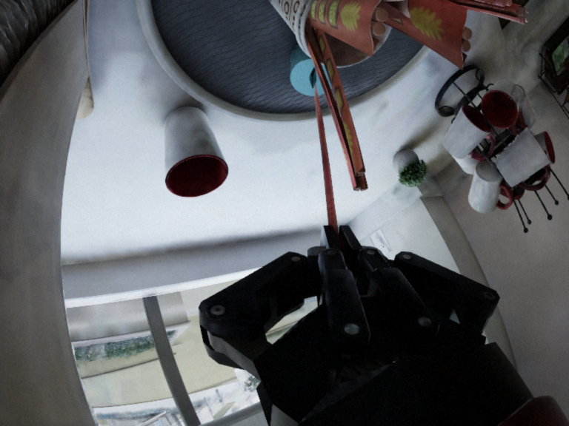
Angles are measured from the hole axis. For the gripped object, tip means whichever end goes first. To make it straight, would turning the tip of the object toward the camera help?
Yes
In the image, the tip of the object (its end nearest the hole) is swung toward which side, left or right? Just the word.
left
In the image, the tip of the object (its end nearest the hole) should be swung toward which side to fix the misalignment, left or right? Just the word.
right
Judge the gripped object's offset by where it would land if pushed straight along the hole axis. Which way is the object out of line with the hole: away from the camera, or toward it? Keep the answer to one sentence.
It is out of line away from the camera.
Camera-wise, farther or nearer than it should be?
Farther
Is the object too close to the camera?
No.
